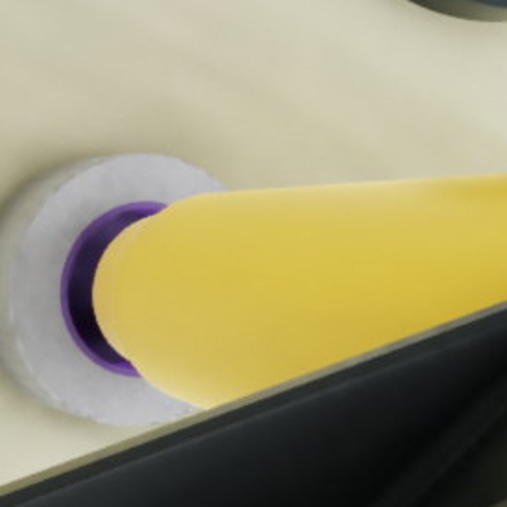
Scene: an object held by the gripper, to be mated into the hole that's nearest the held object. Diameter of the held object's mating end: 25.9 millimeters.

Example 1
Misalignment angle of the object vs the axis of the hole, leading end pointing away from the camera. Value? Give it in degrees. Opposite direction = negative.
2.7

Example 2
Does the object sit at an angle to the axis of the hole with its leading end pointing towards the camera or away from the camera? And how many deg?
away, 2.7°

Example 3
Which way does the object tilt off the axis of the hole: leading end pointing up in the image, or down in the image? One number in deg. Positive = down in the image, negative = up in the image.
-1.2

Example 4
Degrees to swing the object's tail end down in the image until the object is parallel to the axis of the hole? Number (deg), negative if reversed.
-1.2

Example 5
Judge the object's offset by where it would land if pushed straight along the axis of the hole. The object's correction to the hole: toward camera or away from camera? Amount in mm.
Away from camera, 2.2 mm.

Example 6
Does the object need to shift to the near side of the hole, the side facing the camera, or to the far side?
far

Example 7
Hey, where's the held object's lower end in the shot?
(167, 290)

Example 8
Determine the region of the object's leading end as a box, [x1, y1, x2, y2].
[90, 212, 239, 369]

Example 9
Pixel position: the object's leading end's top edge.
(176, 213)

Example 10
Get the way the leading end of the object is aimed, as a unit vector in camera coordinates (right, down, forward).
[-0.54, 0.05, 0.84]

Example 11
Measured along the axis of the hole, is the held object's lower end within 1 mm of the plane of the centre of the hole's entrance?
no

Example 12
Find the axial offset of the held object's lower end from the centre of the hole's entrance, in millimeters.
13.6 mm

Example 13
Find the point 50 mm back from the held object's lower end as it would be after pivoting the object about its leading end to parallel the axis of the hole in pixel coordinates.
(331, 304)

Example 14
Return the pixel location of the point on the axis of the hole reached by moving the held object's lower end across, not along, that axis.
(180, 291)

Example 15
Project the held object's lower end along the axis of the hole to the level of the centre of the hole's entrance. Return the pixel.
(133, 287)
